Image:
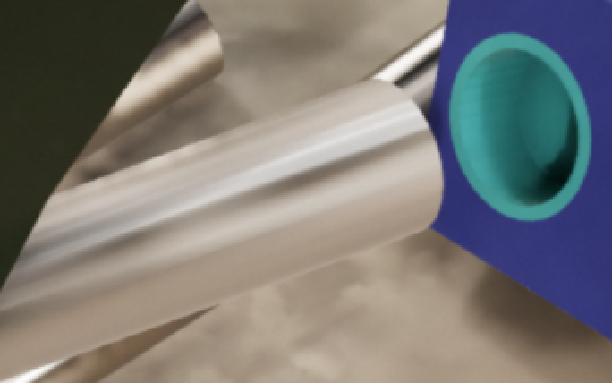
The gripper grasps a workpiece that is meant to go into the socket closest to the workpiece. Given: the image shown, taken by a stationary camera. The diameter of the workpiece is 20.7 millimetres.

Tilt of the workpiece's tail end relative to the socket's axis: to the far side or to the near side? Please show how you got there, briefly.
If it were straight, the workpiece would be seen about 48° from end-on
It's seen about 57° from end-on
Its tail end leans 57 - 48 = 9° to the far side, so its leading end points to the near side
So: far side

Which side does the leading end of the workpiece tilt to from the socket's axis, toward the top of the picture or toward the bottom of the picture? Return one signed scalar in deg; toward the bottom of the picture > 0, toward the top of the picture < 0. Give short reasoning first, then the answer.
Leading end at (394, 156)
50 mm back along its center line: (45, 283)
If it were straight, that would be at (59, 242)
The difference has a component of 36.4 px toward the bottom of the picture
At about 9.2 px/mm, that's 36.4 / 9.2 = 4.0 mm
Its tail end leans asin(4.0 / 50) = 5° that way, so its leading end points toward the top of the picture
So: -5

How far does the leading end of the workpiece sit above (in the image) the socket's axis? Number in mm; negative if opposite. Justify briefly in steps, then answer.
Leading end at (394, 156), socket at (516, 128)
Gap along the axis ≈ 23.5 mm
Pushed straight in, it lands at (513, 125)
Its miss has a component of 4.2 px toward the top of the picture
Scale that way ≈ 7.13 px/mm
Offset = 4.2 / 7.13 = 0.6 mm
So: 0.6
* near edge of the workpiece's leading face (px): (439, 145)
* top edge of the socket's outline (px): (497, 50)
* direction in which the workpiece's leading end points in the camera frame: [0.77, -0.37, 0.52]
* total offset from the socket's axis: 0.7 mm
